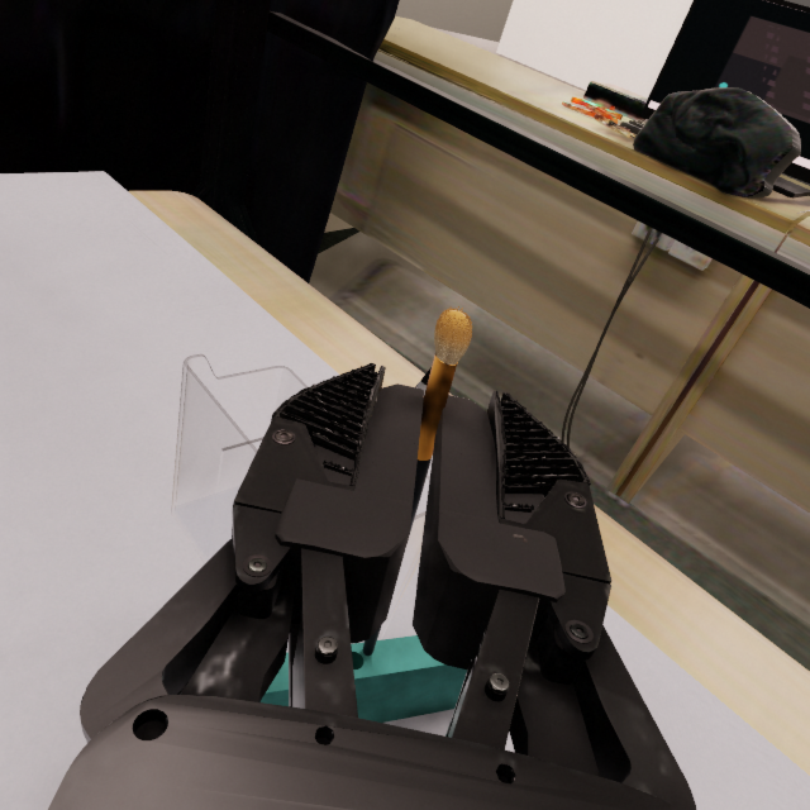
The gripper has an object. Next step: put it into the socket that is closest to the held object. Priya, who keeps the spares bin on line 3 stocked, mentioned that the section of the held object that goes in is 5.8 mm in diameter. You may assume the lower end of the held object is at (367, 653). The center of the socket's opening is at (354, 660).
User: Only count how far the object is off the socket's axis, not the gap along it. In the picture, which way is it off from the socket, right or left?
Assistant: right
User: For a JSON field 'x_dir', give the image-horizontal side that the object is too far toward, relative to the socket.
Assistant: right
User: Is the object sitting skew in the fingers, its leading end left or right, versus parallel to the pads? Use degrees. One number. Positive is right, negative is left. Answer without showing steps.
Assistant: 0
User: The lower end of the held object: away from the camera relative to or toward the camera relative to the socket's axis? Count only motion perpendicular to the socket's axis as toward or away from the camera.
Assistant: away
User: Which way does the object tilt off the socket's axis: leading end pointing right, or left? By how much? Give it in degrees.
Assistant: right, 5°
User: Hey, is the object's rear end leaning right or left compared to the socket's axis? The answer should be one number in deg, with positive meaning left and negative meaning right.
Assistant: +5
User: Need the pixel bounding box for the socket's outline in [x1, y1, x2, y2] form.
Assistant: [344, 651, 363, 669]
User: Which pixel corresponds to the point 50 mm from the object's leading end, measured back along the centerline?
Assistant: (388, 574)
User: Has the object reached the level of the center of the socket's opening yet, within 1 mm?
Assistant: yes
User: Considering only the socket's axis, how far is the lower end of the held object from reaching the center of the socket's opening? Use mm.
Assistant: 0.1 mm
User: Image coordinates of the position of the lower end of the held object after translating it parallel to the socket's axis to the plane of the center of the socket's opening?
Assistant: (367, 653)
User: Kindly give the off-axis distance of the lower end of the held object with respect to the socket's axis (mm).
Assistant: 6.7 mm
